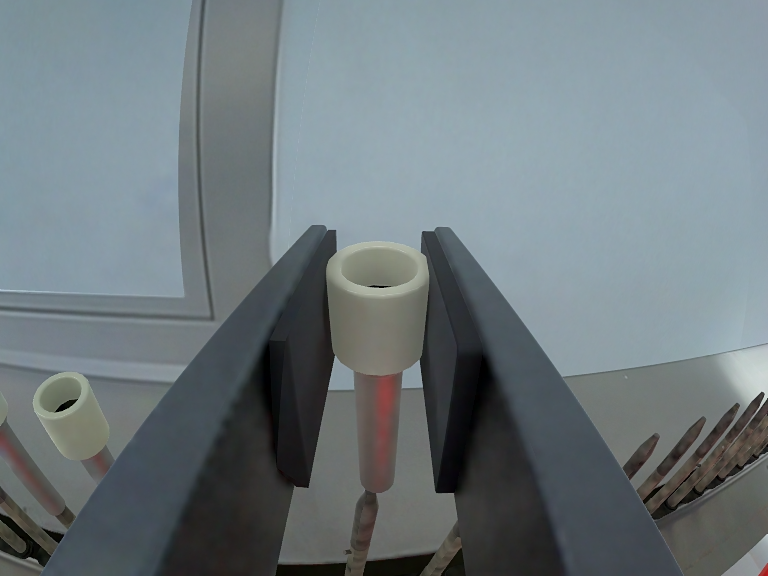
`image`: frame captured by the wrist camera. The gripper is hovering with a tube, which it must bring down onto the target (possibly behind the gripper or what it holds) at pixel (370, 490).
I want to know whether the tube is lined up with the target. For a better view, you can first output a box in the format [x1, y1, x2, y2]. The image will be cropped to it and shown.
[330, 430, 430, 530]
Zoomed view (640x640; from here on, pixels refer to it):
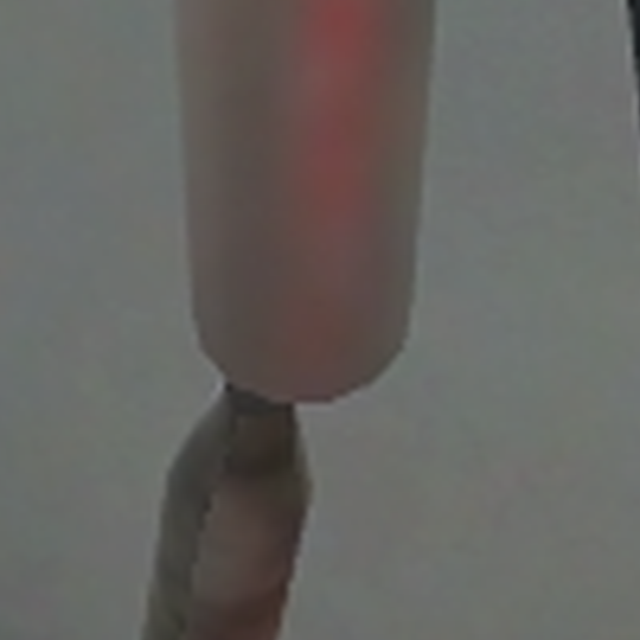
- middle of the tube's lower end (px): (302, 309)
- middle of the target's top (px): (258, 389)
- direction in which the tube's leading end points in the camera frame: [-0.02, 0.83, 0.56]
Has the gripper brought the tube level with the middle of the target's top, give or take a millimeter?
no
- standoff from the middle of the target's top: 9 mm
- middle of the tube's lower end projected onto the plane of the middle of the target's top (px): (285, 389)
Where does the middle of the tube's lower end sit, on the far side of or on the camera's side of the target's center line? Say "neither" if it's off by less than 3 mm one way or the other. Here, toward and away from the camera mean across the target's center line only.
neither
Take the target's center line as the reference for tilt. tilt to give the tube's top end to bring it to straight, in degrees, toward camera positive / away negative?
-5°
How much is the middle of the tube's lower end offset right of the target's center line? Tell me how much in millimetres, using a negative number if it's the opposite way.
2
